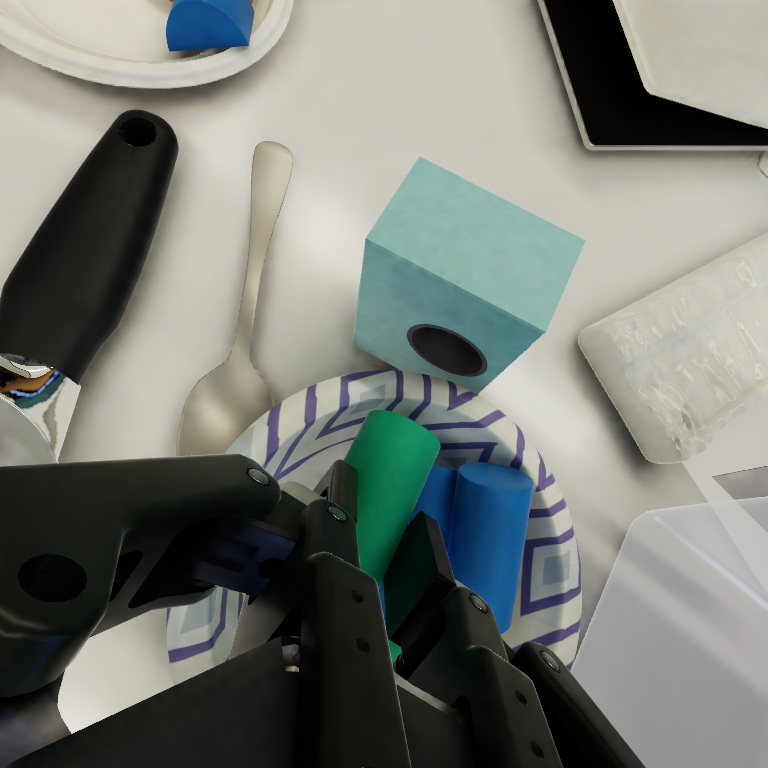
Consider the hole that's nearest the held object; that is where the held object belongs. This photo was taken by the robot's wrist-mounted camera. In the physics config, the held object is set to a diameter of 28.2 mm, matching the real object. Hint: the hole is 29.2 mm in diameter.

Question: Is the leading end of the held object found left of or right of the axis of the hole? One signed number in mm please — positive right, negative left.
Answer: -0.4
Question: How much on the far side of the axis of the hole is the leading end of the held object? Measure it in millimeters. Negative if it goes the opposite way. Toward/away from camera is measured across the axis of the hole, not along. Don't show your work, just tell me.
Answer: +0.1
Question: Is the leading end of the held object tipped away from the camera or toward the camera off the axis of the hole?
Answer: away
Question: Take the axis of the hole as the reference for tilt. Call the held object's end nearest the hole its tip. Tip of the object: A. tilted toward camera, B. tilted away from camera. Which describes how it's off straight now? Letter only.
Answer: B
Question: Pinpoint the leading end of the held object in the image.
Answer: (403, 430)
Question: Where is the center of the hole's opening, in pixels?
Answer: (446, 351)
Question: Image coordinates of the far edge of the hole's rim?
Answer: (438, 365)
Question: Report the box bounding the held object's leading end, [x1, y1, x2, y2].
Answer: [368, 409, 441, 450]
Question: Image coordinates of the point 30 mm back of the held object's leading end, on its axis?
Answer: (366, 508)
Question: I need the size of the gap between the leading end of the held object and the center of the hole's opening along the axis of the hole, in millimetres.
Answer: 35.2 mm
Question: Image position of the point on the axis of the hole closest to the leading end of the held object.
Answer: (405, 431)
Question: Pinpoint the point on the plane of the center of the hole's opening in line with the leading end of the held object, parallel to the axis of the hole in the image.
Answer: (445, 351)
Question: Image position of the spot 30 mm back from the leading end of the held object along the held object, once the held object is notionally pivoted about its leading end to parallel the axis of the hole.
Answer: (363, 508)
